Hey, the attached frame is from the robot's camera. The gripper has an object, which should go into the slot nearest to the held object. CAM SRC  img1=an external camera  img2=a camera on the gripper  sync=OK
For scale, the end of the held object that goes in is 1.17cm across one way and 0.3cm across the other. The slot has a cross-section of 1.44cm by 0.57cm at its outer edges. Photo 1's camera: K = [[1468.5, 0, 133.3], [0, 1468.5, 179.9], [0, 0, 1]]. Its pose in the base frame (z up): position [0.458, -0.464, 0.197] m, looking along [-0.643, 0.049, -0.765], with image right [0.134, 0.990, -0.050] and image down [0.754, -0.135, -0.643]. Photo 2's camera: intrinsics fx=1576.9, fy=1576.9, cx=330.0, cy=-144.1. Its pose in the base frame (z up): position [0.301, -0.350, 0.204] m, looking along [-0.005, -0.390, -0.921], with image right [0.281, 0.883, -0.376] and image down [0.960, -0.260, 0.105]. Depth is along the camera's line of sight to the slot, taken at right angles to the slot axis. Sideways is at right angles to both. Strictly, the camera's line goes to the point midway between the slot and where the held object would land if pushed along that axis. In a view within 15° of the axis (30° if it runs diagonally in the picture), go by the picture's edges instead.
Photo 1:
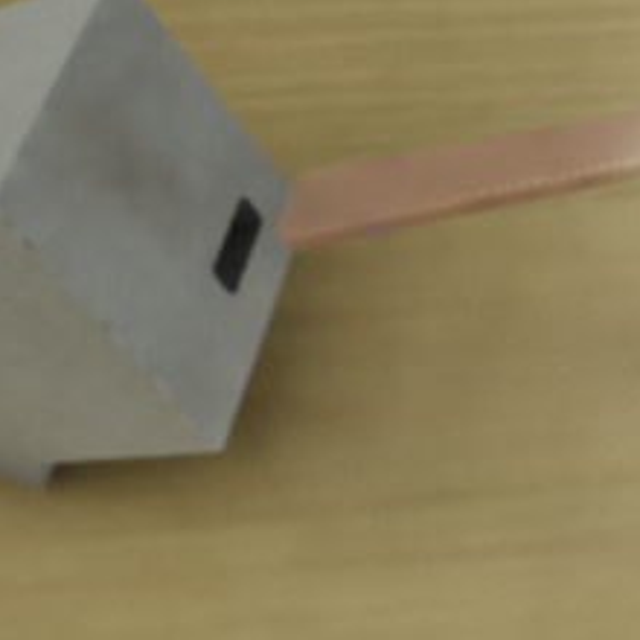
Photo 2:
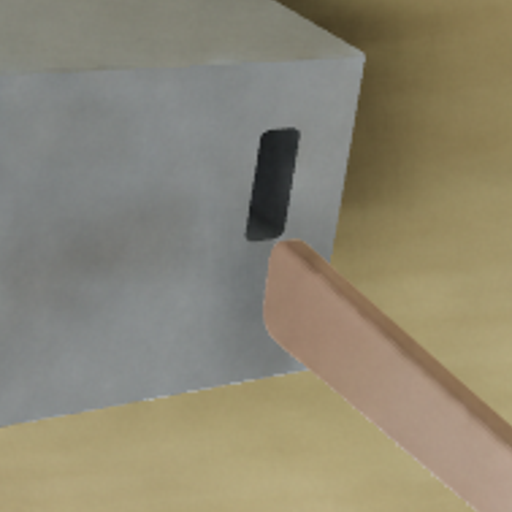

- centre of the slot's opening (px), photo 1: (238, 244)
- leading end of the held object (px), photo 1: (287, 213)
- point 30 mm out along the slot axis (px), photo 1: (429, 210)
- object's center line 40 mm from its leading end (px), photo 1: (584, 154)
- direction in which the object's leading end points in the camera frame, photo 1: [-0.75, 0.18, 0.64]
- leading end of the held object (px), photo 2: (275, 278)
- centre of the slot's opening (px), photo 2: (272, 185)
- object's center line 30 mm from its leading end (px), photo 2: (436, 418)
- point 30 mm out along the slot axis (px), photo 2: (419, 298)
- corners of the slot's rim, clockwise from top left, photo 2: (261, 130), (301, 127), (283, 238), (243, 243)
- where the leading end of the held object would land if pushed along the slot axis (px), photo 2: (210, 223)
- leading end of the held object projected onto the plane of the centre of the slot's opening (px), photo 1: (197, 230)
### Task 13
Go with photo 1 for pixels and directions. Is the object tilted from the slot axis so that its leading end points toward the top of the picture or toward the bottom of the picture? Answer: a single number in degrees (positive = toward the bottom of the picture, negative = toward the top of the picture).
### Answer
0
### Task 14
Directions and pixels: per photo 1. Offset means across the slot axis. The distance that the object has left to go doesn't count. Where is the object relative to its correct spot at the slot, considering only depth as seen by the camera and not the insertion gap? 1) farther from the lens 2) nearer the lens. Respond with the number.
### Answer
2
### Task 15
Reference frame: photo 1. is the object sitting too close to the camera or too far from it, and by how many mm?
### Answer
too close to the camera, 8.5 mm
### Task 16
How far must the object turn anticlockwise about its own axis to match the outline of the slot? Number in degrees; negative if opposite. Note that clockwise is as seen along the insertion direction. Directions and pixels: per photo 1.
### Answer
-2
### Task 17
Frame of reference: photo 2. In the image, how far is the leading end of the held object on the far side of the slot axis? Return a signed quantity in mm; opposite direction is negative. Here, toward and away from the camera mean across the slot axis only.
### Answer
-3.9
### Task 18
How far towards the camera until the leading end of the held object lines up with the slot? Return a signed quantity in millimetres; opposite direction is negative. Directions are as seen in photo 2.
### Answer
-3.9
